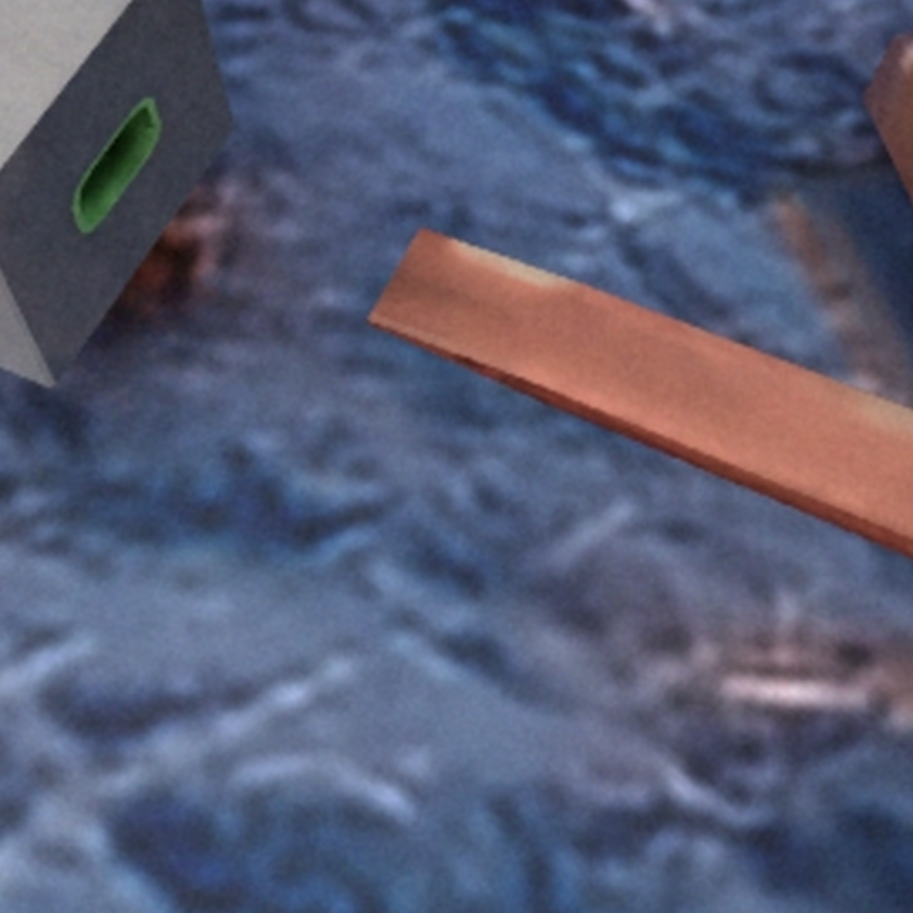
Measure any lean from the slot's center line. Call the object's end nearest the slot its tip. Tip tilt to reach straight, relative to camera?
7° away from the camera.

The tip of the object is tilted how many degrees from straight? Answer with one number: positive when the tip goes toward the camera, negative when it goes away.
+7°

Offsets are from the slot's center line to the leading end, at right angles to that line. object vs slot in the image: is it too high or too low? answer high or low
low

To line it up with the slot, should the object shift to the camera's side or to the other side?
the camera's side

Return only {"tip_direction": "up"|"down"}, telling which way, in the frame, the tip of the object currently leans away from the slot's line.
{"tip_direction": "up"}

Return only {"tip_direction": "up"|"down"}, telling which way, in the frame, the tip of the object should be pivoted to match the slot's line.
{"tip_direction": "down"}

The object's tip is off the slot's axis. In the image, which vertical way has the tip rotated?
Up
